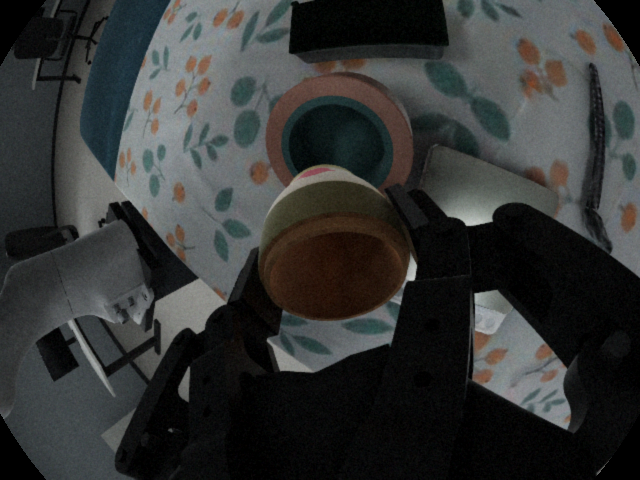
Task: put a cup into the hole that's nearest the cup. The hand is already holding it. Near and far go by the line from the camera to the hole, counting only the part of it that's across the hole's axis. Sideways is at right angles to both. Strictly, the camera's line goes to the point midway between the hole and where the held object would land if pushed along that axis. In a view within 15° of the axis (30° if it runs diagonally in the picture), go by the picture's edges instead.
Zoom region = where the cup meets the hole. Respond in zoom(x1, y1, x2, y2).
zoom(160, 20, 470, 330)
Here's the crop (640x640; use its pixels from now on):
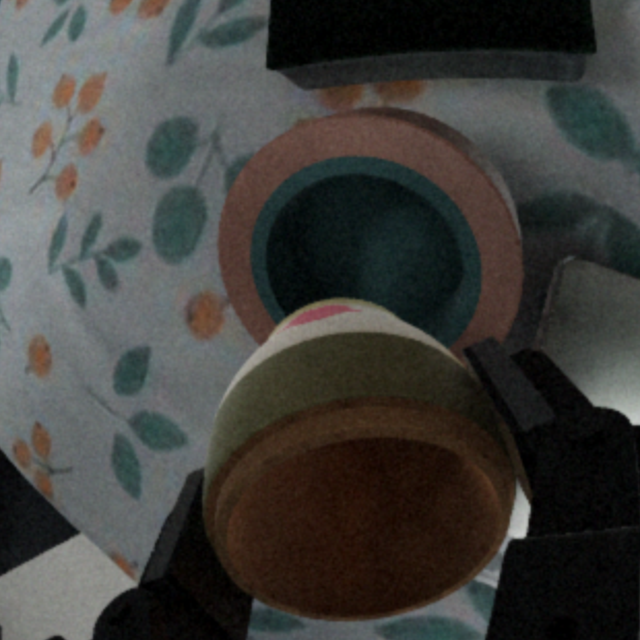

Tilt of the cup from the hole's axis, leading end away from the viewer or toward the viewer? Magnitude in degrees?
Away, 11°

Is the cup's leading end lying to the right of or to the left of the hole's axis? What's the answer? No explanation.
Right

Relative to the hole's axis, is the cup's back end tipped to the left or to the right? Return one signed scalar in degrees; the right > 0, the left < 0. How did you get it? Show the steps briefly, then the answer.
Leading end at [340, 370]
50 mm back along its center line: [362, 520]
If it were straight, that would be at [266, 517]
The difference has a component of 83.1 px to the right
At about 5.52 px/mm, that's 83.1 / 5.52 = 15.1 mm
Its back end leans asin(15.1 / 50) = 18° that way, so its leading end points to the left
=> 18

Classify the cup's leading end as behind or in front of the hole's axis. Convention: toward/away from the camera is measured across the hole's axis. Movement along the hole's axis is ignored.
Behind

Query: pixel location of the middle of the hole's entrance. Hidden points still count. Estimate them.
[360, 273]

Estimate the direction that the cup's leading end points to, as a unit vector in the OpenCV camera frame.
[-0.07, -0.65, 0.75]

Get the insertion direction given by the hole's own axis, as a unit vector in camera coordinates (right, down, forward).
[0.28, -0.65, 0.70]

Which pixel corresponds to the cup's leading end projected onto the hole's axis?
[331, 319]

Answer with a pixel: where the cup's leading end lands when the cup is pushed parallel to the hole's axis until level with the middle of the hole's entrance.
[367, 317]

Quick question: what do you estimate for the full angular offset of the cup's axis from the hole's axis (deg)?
20°
